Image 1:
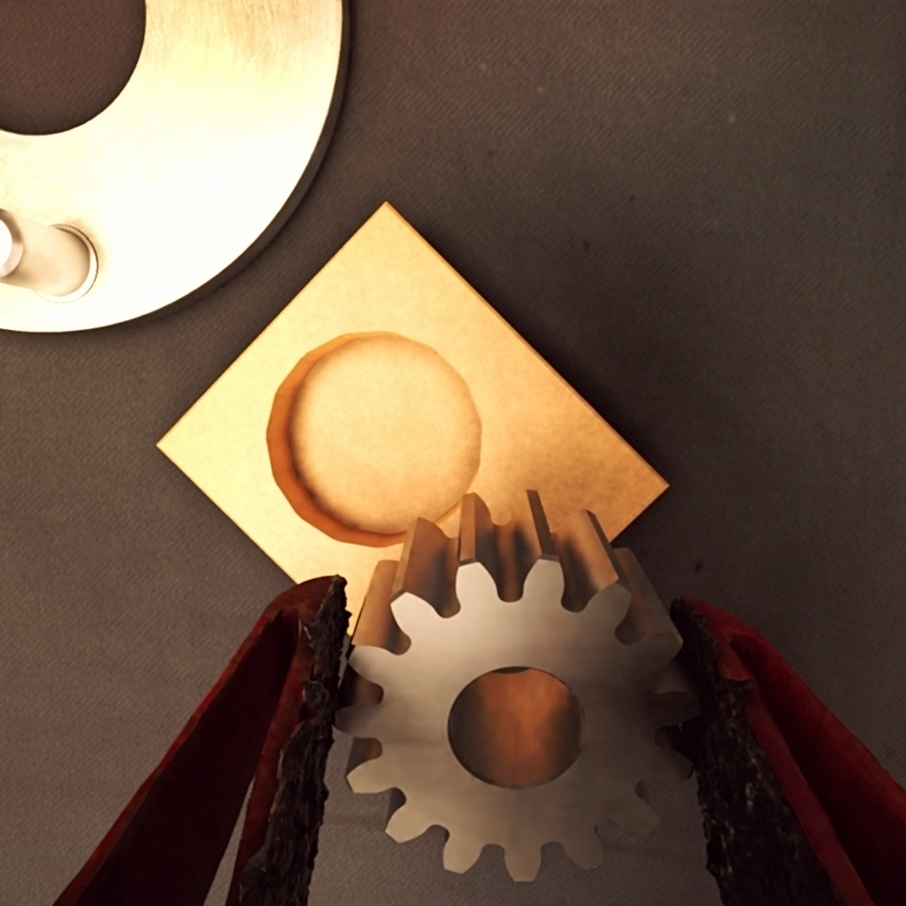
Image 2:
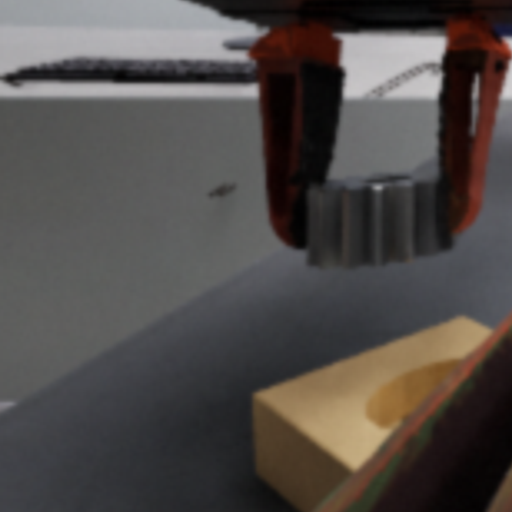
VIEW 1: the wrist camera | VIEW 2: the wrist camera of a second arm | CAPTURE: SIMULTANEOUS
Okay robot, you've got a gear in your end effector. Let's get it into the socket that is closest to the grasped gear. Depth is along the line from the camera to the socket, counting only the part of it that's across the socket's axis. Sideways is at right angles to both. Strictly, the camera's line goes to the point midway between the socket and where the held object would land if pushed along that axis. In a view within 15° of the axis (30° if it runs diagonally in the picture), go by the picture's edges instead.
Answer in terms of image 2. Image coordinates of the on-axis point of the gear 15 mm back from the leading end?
(385, 209)
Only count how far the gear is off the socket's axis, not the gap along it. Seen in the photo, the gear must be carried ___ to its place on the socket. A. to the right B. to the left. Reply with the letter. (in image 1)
B
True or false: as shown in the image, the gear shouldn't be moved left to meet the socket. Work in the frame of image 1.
False
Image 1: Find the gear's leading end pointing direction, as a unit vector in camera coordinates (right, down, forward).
[0.02, -0.24, 0.97]
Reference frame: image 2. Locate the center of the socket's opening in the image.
(445, 391)
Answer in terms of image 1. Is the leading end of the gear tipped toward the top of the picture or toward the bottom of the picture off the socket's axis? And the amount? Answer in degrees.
Up, 9.1°
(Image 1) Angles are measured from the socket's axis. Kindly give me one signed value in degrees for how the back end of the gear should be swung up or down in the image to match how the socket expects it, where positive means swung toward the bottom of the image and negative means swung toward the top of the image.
-9.1°
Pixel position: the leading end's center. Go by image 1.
(506, 625)
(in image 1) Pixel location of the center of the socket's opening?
(373, 440)
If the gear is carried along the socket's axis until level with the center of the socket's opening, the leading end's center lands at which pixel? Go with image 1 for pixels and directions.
(502, 565)
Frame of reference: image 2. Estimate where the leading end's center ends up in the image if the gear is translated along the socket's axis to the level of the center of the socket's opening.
(388, 358)
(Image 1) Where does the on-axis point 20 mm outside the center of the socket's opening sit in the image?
(354, 447)
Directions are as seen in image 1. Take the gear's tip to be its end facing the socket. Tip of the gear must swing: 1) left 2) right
2
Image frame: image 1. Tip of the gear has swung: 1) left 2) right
1
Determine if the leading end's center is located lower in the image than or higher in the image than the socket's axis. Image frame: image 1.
Lower
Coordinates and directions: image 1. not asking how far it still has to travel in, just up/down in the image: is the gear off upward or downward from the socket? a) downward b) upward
a
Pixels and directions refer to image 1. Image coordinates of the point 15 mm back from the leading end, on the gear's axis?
(511, 680)
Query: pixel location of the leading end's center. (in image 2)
(384, 253)
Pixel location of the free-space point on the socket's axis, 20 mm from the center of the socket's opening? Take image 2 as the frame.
(444, 333)
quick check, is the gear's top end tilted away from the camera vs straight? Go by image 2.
yes
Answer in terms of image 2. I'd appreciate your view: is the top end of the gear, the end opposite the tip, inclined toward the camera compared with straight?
No
